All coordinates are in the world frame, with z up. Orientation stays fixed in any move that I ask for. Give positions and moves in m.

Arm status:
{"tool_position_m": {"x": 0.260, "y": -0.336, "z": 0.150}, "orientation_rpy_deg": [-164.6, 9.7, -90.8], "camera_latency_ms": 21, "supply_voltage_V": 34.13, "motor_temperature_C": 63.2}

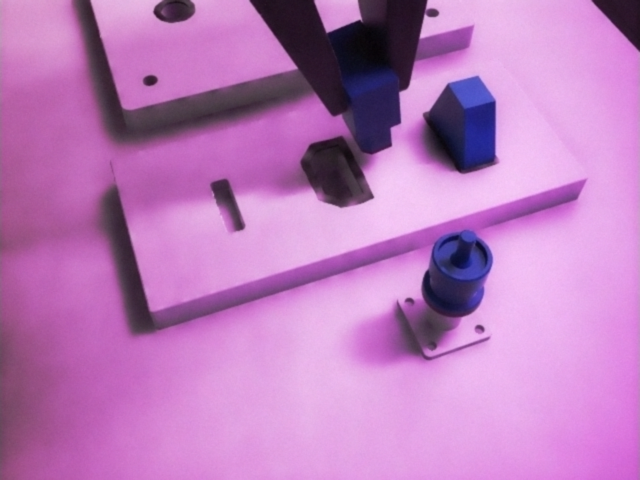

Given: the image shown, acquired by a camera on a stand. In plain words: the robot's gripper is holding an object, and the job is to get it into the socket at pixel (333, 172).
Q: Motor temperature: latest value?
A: 63.2 C
